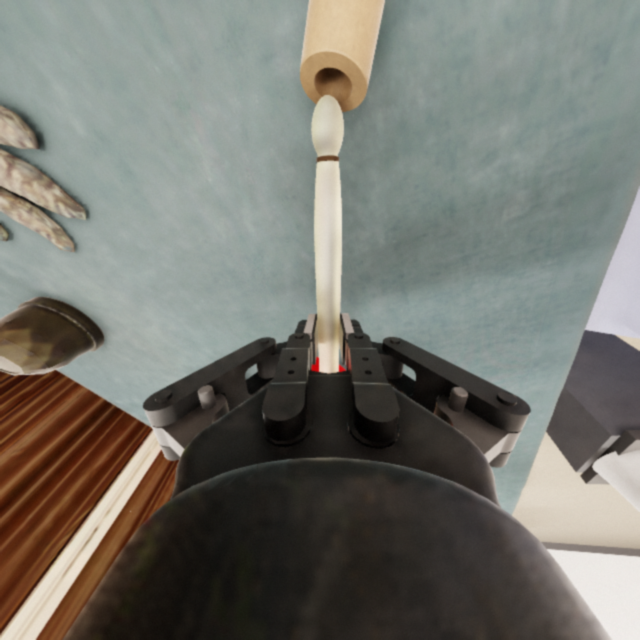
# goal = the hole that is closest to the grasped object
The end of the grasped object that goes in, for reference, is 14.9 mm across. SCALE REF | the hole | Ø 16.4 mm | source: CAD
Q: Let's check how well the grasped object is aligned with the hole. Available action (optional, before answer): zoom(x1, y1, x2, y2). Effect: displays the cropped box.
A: zoom(230, 0, 480, 250)
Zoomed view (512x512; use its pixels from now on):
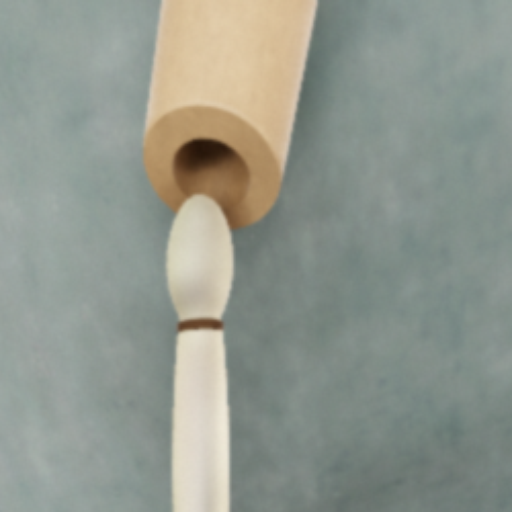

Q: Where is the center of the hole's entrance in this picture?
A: (211, 177)

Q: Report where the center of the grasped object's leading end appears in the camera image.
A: (199, 196)

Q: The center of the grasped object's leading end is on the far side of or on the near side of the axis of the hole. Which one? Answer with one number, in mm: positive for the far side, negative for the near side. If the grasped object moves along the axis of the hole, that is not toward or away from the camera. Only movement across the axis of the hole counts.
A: 3.1

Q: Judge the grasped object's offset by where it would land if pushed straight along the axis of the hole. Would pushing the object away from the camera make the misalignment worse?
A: Yes

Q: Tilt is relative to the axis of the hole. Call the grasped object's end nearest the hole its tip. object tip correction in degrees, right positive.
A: 13

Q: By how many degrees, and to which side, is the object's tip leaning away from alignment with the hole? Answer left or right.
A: 13 degrees, left

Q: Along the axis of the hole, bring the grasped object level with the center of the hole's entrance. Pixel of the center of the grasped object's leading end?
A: (201, 186)

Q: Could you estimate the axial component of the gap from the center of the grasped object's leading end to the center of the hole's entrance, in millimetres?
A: 1.6 mm

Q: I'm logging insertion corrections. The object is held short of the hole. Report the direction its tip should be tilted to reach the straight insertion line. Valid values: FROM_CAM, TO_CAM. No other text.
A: FROM_CAM

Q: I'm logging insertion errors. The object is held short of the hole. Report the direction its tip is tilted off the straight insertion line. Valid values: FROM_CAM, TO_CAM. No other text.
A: TO_CAM

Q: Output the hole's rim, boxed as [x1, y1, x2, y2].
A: [172, 138, 250, 209]

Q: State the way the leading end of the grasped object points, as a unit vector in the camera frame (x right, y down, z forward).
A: [-0.03, -0.86, -0.51]

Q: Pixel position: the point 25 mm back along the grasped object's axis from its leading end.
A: (200, 340)

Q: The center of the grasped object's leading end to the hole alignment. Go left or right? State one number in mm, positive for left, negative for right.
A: -1.8

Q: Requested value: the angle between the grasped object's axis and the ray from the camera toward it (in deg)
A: 73°

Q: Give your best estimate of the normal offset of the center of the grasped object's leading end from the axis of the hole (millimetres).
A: 3.6 mm

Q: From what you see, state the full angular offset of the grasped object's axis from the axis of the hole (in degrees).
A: 21°
